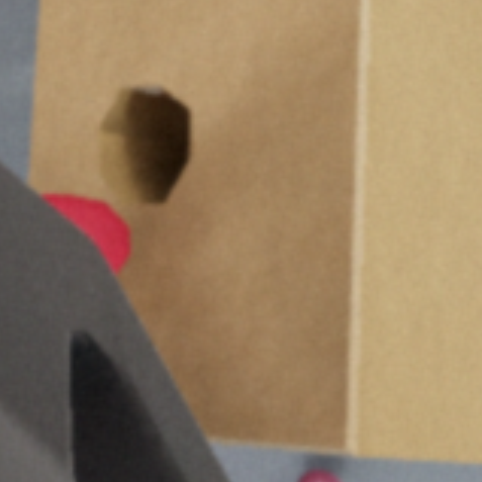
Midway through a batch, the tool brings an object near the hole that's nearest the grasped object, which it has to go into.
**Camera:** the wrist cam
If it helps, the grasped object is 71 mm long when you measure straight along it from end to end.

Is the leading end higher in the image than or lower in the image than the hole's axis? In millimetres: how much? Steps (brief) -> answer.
Leading end at x=108, y=243, hole at x=143, y=143
Gap along the axis ≈ 1.9 mm
Pushed straight in, it lands at x=125, y=245
Its miss has a component of 103.6 px toward the bottom of the picture
Scale that way ≈ 13.64 px/mm
Offset = 103.6 / 13.64 = 7.6 mm
Answer: 7.6 mm lower

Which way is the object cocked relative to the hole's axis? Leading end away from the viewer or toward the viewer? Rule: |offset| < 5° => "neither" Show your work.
Leading end at x=108, y=243
10 mm back along its center line: x=36, y=230
If it were straight, that would be at x=15, y=230
The difference has a component of 18.8 px toward the viewer
At about 10.39 px/mm, that's 18.8 / 10.39 = 1.8 mm
Its back end leans asin(1.8 / 10) = 10° that way, so its leading end points away from the viewer
Answer: away
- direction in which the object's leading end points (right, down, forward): [0.57, 0.23, 0.79]
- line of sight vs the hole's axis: 41°
